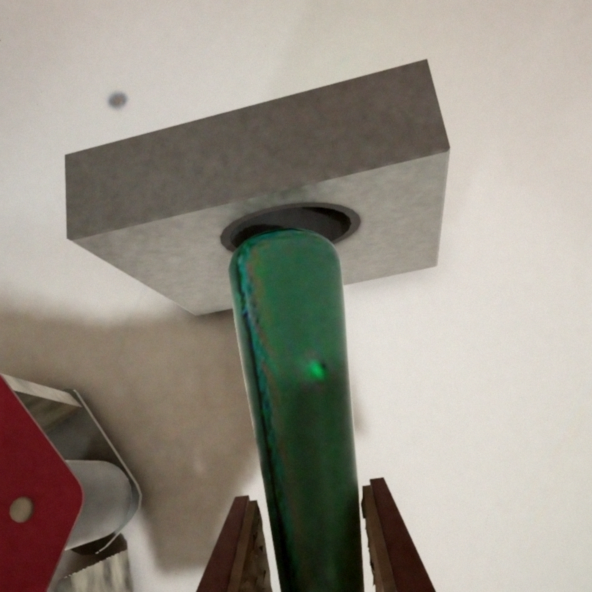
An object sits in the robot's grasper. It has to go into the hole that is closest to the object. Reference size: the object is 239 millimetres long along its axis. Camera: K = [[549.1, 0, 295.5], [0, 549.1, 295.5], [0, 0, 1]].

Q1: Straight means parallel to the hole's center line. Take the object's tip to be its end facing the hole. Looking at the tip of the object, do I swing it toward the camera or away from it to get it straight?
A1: Toward
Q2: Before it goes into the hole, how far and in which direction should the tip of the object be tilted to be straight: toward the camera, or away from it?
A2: 12° toward the camera
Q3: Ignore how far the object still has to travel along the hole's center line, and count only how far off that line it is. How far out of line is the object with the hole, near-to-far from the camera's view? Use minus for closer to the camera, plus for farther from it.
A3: +2 mm
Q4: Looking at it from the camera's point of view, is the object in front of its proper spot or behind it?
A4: behind
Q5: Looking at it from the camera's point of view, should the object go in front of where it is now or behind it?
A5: front
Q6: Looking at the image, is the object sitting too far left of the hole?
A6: Yes
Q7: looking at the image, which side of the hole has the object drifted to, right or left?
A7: left
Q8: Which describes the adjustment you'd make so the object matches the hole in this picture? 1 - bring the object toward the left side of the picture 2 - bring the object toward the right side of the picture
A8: 2
